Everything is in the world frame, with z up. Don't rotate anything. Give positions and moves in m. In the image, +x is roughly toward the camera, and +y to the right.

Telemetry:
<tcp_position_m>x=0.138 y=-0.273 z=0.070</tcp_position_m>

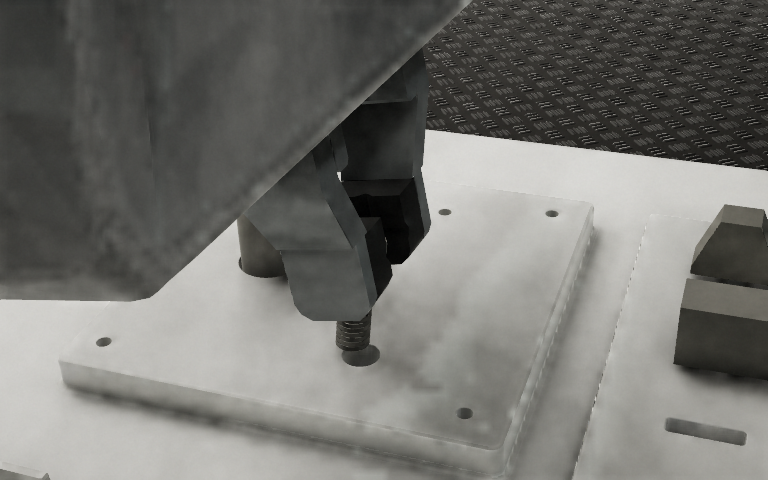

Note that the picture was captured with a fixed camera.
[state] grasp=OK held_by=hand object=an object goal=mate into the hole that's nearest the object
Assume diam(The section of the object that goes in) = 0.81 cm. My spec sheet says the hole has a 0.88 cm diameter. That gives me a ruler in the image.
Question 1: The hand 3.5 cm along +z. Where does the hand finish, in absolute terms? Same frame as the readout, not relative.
x=0.138 y=-0.273 z=0.105
